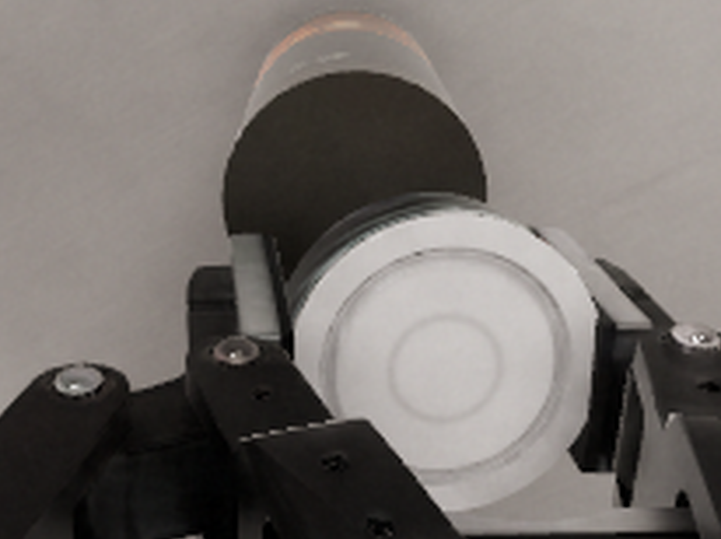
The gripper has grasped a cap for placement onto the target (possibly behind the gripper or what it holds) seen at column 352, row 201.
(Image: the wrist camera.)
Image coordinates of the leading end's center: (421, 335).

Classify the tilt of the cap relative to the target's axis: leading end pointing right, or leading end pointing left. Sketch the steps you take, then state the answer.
Leading end at (421, 335)
10 mm back along its center line: (439, 361)
If it were straight, that would be at (427, 365)
The difference has a component of 13.2 px right
At about 7.9 px/mm, that's 13.2 / 7.9 = 1.7 mm
Its tail end leans asin(1.7 / 10) = 10° that way, so its leading end points left
=> Left

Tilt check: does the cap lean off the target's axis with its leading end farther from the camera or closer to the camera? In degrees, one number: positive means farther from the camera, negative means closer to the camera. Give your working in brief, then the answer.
Leading end at (421, 335)
10 mm back along its center line: (439, 361)
If it were straight, that would be at (427, 365)
The difference has a component of 2.6 px closer to the camera
At about 7.06 px/mm, that's 2.6 / 7.06 = 0.4 mm
Its tail end leans asin(0.4 / 10) = 2° that way, so its leading end points farther from the camera
=> +2

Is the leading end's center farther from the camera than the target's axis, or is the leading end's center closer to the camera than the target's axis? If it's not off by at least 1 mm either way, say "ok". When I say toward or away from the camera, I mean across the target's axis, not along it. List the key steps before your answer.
Leading end at (421, 335), target at (352, 201)
Gap along the axis ≈ 20.0 mm
Pushed straight on, it lands at (410, 284)
Its miss has a component of 89.6 px farther from the camera
Scale that way ≈ 6.12 px/mm
Offset = 89.6 / 6.12 = 14.6 mm
=> Farther
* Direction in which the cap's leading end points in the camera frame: [-0.02, -0.24, 0.97]
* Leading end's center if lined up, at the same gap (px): (355, 242)
